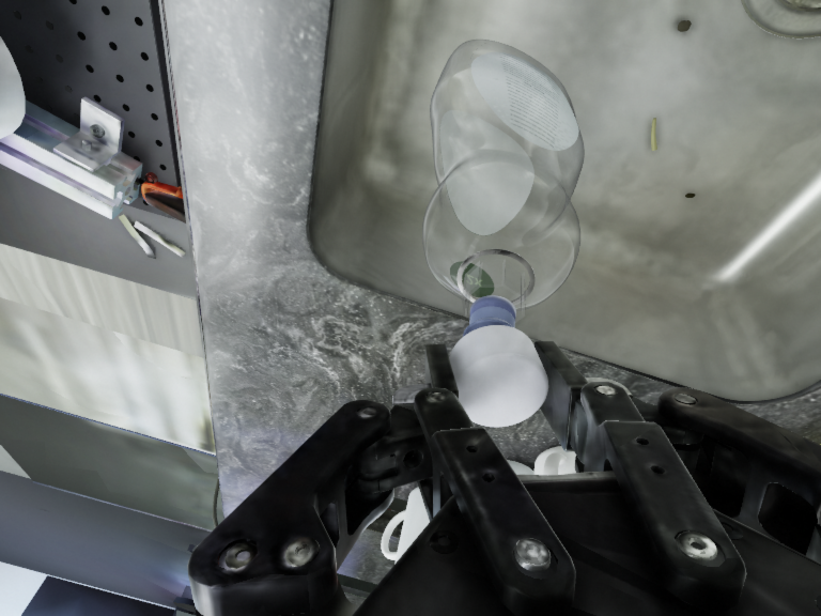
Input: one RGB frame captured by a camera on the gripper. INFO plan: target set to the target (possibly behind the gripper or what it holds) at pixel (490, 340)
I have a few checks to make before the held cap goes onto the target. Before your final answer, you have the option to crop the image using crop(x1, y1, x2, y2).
crop(430, 300, 560, 430)
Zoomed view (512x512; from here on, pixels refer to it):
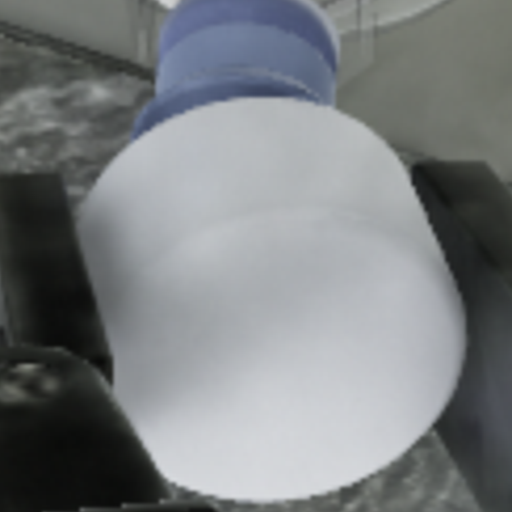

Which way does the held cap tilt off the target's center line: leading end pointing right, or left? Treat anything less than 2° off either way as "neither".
Left

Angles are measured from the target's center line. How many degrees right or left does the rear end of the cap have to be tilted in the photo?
13° left.

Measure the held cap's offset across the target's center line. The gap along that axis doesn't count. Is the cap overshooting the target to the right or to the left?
right

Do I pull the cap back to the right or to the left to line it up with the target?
left

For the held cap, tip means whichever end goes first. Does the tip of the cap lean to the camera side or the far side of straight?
It leans to the far side, by 15°.

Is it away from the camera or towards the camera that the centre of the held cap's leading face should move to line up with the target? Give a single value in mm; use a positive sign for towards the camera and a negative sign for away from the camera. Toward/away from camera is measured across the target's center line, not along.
4.4

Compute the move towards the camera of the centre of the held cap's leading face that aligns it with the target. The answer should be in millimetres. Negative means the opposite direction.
4.4
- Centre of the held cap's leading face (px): (244, 243)
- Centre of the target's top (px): (240, 159)
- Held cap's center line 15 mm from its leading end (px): (278, 349)
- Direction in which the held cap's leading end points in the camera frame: [-0.04, -0.50, 0.87]
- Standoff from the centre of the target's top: 6.3 mm
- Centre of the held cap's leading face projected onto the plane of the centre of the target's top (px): (248, 191)
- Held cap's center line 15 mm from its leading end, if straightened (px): (235, 379)
